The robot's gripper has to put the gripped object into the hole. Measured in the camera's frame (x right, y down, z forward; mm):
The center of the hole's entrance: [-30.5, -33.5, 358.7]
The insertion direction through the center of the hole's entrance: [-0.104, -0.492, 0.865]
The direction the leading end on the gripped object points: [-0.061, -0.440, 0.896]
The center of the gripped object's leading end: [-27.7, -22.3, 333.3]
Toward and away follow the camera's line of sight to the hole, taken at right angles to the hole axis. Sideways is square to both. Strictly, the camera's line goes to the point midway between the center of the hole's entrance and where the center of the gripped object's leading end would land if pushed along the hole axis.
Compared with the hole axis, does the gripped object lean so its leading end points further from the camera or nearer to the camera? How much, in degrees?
4 deg further

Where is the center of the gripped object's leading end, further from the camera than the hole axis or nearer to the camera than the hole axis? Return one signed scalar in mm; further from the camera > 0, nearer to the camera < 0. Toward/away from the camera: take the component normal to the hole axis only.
-2.7

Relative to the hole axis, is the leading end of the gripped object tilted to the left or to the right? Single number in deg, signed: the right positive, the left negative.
2
